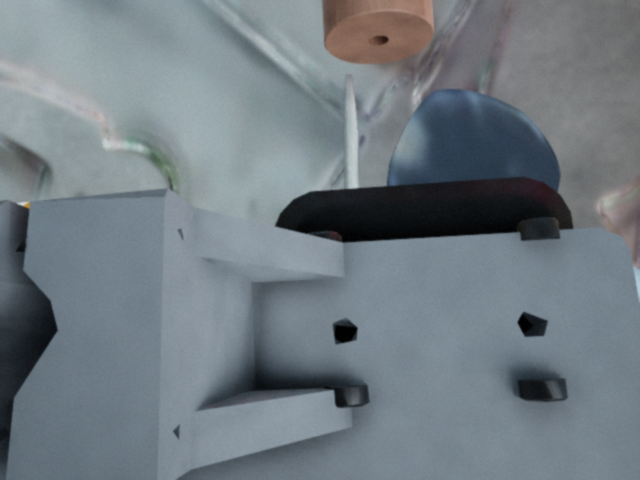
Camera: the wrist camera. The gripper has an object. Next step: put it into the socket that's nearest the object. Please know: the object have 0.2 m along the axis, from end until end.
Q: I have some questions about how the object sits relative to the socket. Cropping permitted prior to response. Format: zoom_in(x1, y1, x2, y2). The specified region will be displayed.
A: zoom_in(270, 20, 430, 180)
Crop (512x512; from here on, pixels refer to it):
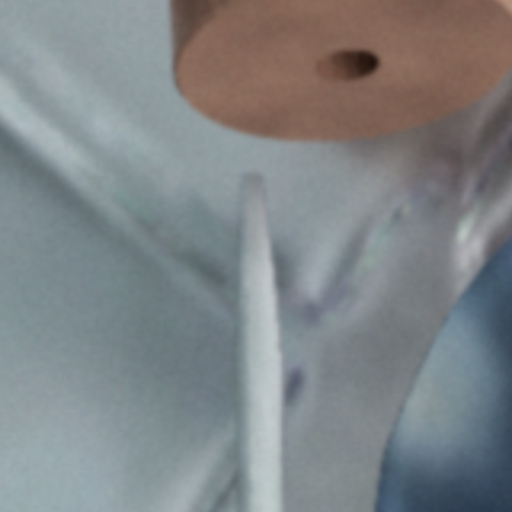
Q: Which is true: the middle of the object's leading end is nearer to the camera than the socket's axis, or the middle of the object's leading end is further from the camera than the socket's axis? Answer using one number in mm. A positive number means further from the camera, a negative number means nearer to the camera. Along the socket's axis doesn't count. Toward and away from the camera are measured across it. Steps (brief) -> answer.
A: Leading end at x=251, y=177, socket at x=347, y=65
Gap along the axis ≈ 9.1 mm
Pushed straight in, it lands at x=247, y=106
Its miss has a component of 30.5 px further from the camera
Scale that way ≈ 3.9 px/mm
Offset = 30.5 / 3.9 = 7.8 mm
=> 7.8
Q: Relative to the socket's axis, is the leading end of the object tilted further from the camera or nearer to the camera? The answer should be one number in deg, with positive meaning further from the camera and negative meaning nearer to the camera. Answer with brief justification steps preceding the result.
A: Leading end at x=251, y=177
30 mm back along its center line: x=258, y=411
If it were straight, that would be at x=263, y=417
The difference has a component of 5.0 px nearer to the camera
At about 2.24 px/mm, that's 5.0 / 2.24 = 2.2 mm
Its back end leans asin(2.2 / 30) = 4° that way, so its leading end points further from the camera
=> 4
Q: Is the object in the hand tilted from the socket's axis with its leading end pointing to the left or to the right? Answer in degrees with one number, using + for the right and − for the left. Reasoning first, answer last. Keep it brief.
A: Leading end at x=251, y=177
30 mm back along its center line: x=258, y=411
If it were straight, that would be at x=263, y=417
The difference has a component of 4.3 px to the left
At about 8.34 px/mm, that's 4.3 / 8.34 = 0.5 mm
Its back end leans asin(0.5 / 30) = 1° that way, so its leading end points to the right
=> 1
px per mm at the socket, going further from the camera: 4.1
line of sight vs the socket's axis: 64 deg
